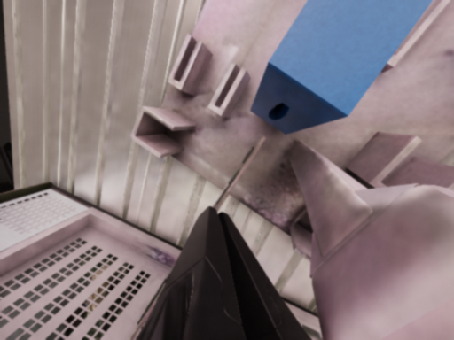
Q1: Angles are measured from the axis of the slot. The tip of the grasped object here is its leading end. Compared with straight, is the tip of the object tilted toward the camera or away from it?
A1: The tip is tilted 3° away from the camera.

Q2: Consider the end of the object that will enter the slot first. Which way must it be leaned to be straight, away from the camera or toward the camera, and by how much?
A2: Toward the camera, 3°

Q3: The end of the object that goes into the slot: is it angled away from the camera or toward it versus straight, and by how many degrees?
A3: Away from the camera, 3°
